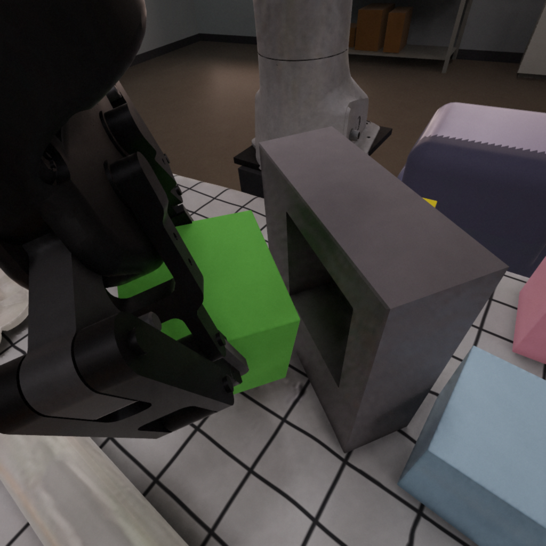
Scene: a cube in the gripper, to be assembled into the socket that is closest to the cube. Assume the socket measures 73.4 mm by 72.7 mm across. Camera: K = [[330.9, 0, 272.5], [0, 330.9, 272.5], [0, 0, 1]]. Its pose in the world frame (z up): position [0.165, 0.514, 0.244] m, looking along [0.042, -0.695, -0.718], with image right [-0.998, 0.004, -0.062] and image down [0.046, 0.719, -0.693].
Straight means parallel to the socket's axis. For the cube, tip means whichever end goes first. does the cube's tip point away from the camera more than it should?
yes
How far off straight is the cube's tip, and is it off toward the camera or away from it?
3°, away from the camera
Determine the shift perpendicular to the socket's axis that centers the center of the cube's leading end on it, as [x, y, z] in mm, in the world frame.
[-3.5, 9.7, -1.7]
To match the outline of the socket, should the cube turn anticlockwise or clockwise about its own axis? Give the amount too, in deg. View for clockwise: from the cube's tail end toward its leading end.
anticlockwise, 9°
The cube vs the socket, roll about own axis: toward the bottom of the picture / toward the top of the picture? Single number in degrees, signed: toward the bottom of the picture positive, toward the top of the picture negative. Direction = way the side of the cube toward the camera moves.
9
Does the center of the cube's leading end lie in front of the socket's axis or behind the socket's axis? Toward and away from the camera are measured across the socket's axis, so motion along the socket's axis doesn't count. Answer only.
behind
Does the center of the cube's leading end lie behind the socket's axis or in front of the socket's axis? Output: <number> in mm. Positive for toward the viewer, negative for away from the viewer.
-5.0
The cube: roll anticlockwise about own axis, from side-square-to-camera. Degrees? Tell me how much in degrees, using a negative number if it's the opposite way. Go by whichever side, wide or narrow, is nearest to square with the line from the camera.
31
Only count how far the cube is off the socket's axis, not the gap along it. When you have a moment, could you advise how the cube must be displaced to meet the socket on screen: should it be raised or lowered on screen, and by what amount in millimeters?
Lowered, 9.2 mm
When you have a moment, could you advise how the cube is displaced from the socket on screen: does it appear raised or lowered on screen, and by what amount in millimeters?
Raised, 9.2 mm
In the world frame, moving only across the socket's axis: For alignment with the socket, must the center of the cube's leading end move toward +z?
no
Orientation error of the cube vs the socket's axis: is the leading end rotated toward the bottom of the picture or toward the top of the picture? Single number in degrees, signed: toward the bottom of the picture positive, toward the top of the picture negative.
3
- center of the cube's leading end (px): (269, 297)
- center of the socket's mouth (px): (312, 300)
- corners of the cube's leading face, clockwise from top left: (251, 209), (301, 319), (286, 377), (250, 283)
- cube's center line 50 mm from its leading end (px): (179, 321)
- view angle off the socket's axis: 74°
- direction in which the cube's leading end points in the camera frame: [0.94, -0.23, 0.24]
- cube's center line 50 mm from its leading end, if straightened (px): (181, 325)
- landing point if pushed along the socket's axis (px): (305, 285)
